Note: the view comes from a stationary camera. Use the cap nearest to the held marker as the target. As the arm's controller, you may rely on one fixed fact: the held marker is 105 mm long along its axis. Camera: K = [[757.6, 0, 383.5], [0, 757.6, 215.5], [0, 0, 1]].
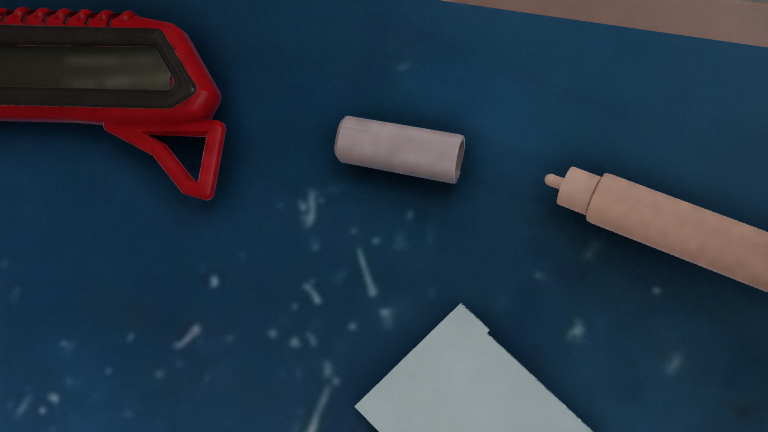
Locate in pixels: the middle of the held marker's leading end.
x=545, y=177
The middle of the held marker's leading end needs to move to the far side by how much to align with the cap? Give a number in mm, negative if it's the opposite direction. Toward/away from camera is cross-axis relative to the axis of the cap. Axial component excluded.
2.0
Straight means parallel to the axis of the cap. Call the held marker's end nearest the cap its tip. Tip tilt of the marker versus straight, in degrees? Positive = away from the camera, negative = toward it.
+11°
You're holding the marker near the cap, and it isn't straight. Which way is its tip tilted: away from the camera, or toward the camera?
away
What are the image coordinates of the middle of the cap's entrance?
x=459, y=159
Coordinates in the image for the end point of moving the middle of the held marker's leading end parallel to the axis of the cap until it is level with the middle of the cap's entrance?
x=457, y=161
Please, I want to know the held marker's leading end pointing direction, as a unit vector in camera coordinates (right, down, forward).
[-0.85, -0.37, 0.37]
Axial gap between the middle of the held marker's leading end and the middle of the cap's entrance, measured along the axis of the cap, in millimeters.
20.1 mm
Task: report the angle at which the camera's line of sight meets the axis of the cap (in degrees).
82
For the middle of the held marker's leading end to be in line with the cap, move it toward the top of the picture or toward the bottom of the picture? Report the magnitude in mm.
0.6 mm up
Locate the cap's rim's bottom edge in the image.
x=455, y=180
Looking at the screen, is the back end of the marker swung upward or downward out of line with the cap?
downward
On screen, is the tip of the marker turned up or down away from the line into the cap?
up
